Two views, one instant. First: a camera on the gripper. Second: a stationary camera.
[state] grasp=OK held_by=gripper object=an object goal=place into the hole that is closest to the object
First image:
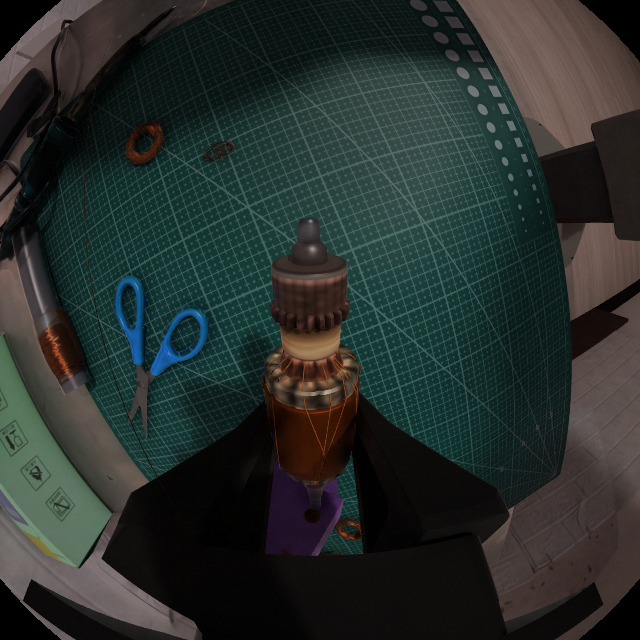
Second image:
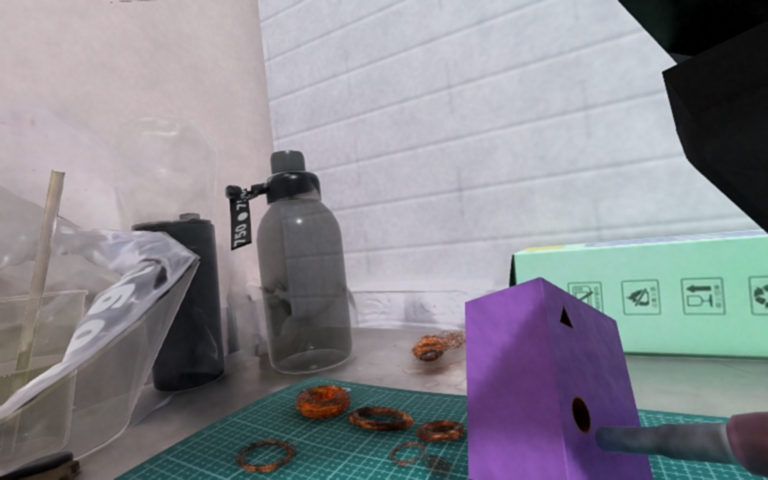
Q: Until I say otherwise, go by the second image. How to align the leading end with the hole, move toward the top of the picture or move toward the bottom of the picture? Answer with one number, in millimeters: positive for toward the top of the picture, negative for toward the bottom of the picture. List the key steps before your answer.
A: Leading end at (599, 438), hole at (581, 414)
Gap along the axis ≈ 3.5 mm
Pushed straight in, it lands at (587, 439)
Its miss has a component of 25.2 px toward the bottom of the picture
Scale that way ≈ 3.92 px/mm
Offset = 25.2 / 3.92 = 6.4 mm
Final answer: 6.4
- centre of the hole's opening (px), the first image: (312, 515)
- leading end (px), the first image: (315, 504)
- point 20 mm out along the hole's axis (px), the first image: (311, 504)
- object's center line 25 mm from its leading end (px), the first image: (314, 486)
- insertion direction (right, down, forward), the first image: [0.00, 0.85, 0.52]
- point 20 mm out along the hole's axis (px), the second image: (656, 410)
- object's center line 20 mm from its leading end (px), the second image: (682, 441)
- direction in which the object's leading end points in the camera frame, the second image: [-0.63, 0.32, 0.71]
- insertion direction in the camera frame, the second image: [-0.62, 0.37, 0.70]
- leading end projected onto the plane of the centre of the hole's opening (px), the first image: (315, 506)
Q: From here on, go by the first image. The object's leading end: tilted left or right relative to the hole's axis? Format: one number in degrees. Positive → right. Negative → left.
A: 0
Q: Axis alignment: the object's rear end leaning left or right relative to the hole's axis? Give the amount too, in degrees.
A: 0 deg
